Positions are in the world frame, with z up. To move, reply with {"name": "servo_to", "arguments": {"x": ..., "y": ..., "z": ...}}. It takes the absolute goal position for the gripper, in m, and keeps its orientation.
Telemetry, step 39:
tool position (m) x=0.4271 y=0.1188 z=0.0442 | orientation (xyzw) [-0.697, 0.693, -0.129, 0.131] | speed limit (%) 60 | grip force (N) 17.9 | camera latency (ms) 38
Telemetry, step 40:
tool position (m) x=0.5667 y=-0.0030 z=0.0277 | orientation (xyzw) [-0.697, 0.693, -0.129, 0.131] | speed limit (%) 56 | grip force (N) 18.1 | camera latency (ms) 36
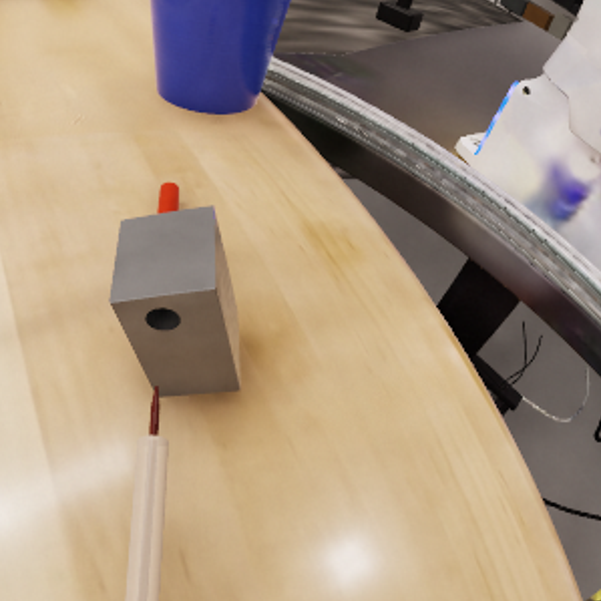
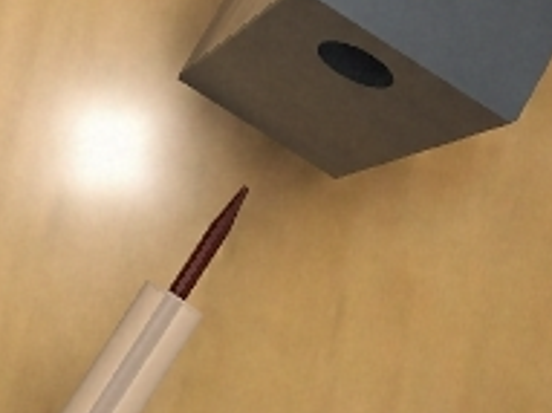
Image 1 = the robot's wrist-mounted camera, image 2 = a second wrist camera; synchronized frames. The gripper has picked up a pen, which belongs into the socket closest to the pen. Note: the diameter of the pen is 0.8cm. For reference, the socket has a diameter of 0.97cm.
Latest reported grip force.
18.1 N
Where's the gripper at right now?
x=0.5667 y=-0.0030 z=0.0277
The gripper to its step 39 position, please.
{"name": "servo_to", "arguments": {"x": 0.4271, "y": 0.1188, "z": 0.0442}}
